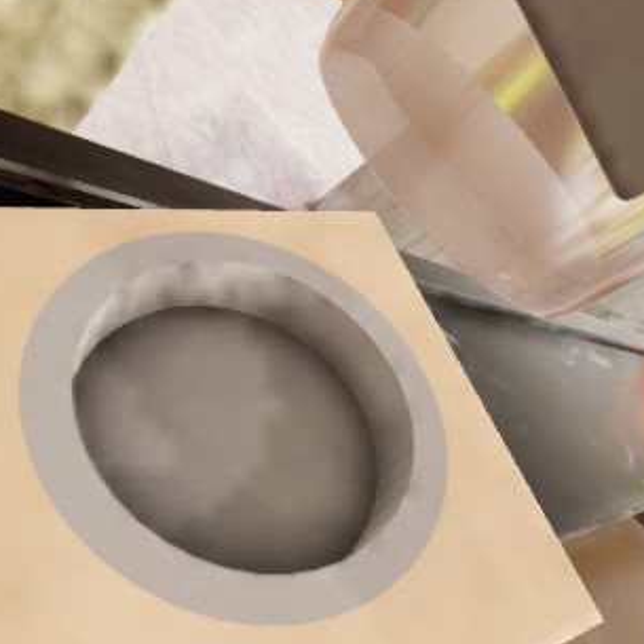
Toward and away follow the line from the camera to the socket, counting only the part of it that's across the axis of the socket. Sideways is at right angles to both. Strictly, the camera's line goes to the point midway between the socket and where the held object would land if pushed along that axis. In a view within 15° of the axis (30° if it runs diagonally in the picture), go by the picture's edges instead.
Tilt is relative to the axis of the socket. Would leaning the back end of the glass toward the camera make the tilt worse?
No
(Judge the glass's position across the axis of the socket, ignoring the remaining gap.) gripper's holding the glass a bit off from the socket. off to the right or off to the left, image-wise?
to the right
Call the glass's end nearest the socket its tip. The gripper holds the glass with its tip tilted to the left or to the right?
The tip is tilted to the left.
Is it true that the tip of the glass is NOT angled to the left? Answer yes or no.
no
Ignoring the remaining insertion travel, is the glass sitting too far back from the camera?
Yes.
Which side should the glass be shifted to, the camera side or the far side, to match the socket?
The camera side, 25.9 mm.
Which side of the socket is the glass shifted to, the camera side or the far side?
The far side, 25.9 mm.
